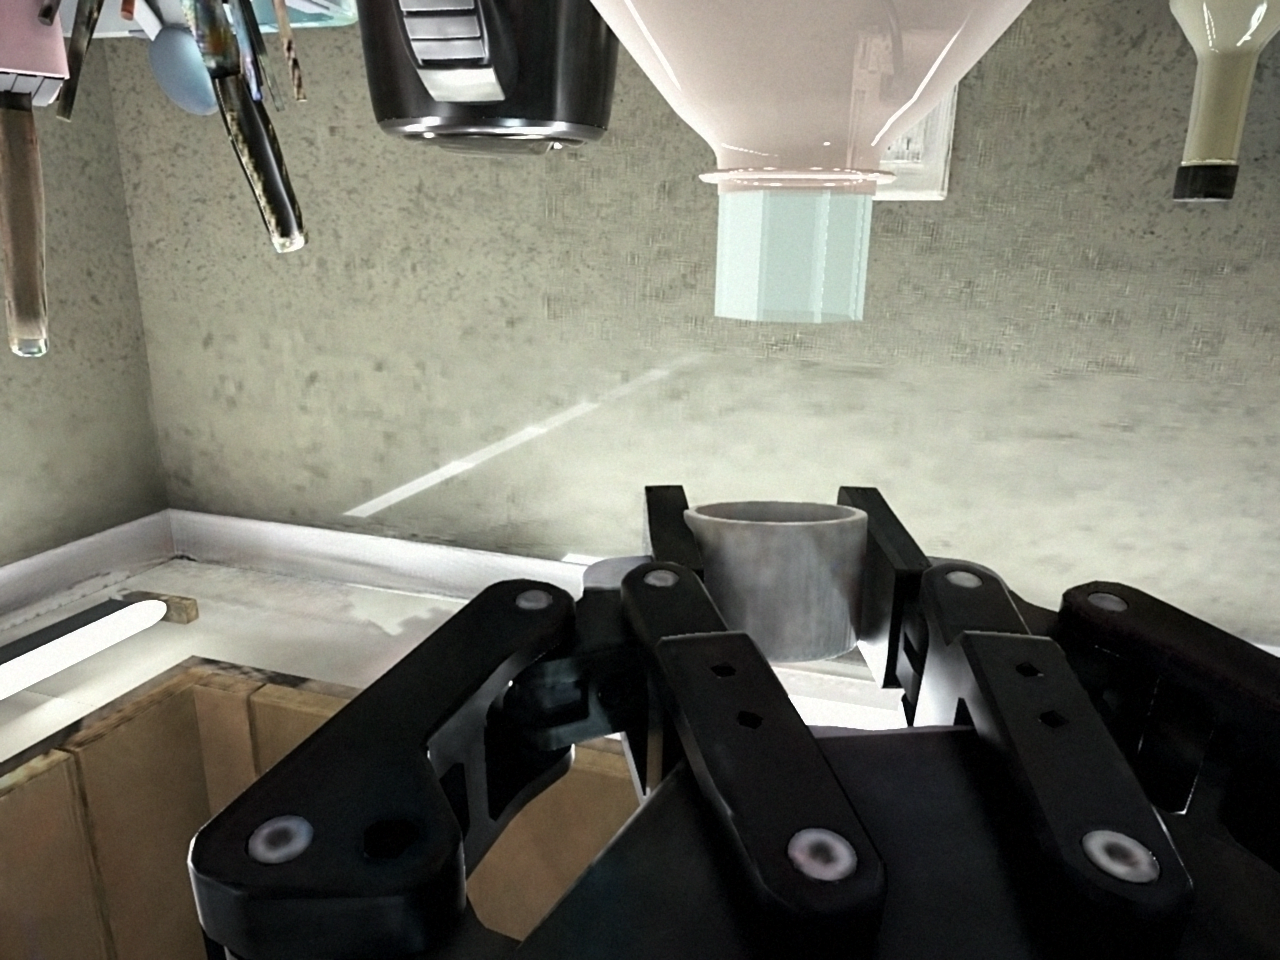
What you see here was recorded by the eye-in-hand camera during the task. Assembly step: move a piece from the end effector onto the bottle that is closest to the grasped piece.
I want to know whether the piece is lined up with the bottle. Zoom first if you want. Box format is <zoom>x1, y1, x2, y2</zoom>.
<zoom>530, 180, 1020, 670</zoom>
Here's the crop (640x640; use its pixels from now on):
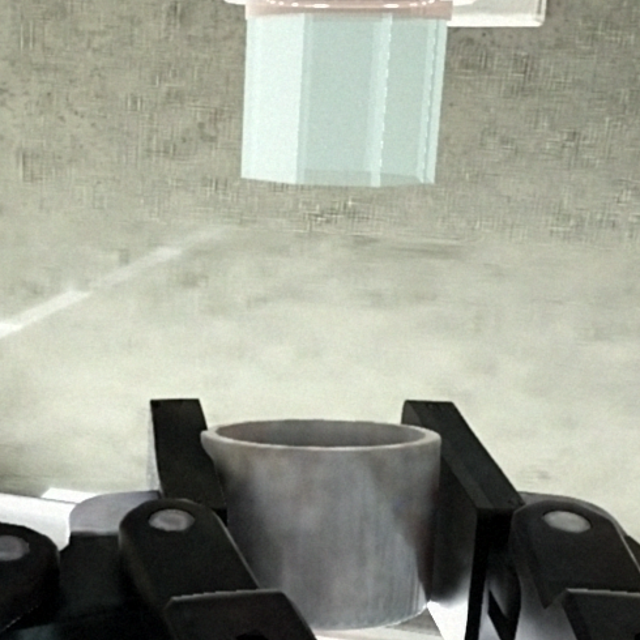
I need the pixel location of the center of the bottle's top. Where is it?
[335, 176]
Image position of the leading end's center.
[319, 430]
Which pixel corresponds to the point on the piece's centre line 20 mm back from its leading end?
[315, 575]
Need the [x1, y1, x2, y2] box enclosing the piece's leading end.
[201, 415, 440, 448]
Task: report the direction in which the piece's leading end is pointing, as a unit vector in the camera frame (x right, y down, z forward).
[0.01, -0.99, -0.11]
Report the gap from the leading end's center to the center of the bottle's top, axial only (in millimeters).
33.1 mm
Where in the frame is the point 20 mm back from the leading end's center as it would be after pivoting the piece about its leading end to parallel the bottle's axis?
[310, 566]
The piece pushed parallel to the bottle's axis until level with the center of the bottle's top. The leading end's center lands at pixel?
[334, 183]
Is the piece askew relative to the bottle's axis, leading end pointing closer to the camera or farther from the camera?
farther
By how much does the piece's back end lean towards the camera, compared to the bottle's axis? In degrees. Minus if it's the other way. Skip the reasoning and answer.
10
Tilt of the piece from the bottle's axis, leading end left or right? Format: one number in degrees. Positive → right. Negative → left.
-2
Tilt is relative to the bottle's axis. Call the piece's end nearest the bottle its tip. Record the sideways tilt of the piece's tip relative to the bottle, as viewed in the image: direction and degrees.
Left, 2°
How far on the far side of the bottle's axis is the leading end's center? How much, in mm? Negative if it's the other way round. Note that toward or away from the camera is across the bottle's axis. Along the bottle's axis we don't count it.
-9.7
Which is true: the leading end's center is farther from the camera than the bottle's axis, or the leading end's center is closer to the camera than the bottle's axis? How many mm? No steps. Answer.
closer, 9.7 mm
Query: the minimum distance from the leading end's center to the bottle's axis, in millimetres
9.7 mm
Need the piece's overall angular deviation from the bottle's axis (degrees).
10°
